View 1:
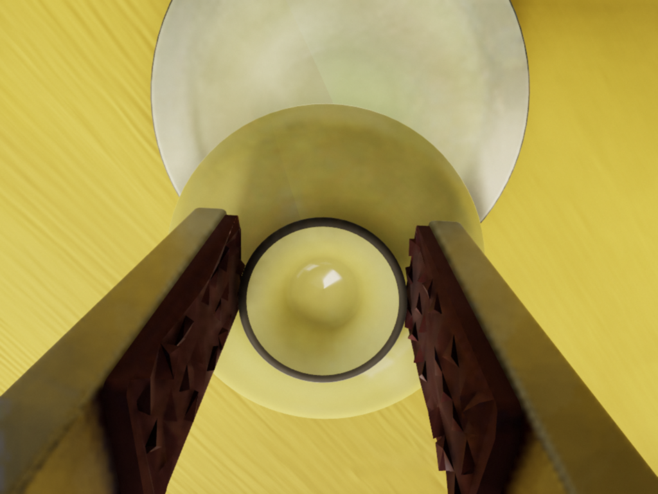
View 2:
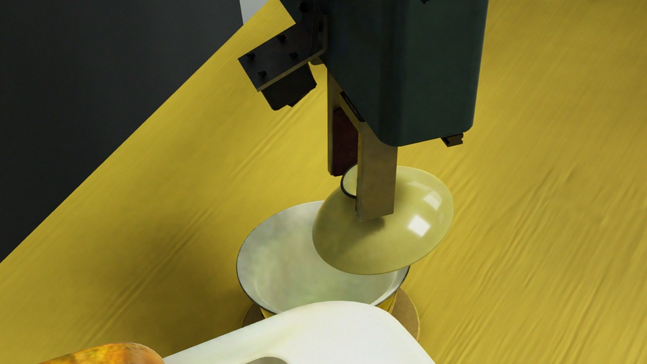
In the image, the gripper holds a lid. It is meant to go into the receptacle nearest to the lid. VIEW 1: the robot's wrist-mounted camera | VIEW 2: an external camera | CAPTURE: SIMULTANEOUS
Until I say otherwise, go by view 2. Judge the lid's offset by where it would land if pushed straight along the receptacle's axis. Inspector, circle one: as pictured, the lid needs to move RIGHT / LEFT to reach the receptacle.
Left

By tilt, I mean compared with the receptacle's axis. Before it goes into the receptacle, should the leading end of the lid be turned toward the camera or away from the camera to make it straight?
toward

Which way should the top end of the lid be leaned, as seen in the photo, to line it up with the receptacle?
Right

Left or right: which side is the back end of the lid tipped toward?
Left

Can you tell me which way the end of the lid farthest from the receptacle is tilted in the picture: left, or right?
Left

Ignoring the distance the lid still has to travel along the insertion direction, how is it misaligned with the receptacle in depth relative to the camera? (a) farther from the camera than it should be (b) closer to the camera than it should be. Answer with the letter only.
a
